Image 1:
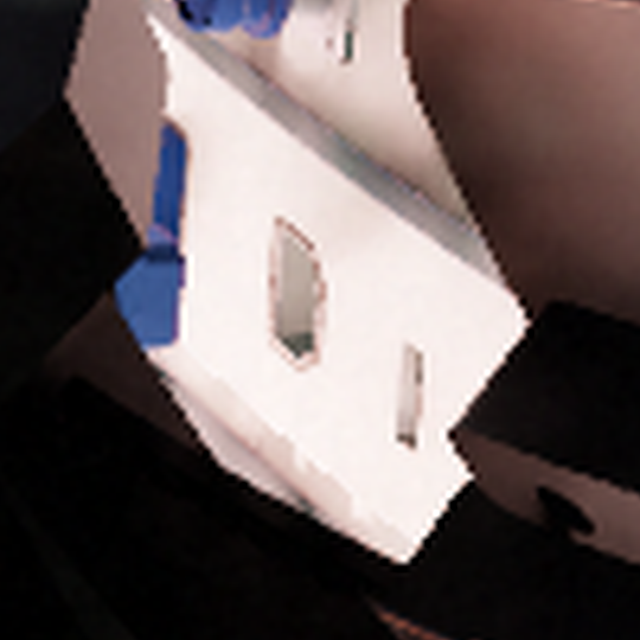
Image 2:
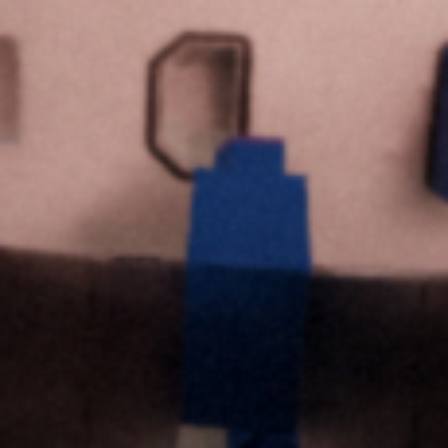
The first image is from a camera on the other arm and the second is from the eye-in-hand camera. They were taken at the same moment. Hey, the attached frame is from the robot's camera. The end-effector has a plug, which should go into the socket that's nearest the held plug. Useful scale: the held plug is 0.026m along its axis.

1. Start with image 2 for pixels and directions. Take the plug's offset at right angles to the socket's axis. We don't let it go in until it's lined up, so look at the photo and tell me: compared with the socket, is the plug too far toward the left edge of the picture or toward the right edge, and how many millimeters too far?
Toward the right edge, 6.3 mm
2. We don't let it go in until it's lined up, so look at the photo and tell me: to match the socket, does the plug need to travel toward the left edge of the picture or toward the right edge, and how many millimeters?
Toward the left edge, 6.3 mm
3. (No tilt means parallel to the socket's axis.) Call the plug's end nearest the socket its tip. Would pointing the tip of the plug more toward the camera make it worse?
Yes
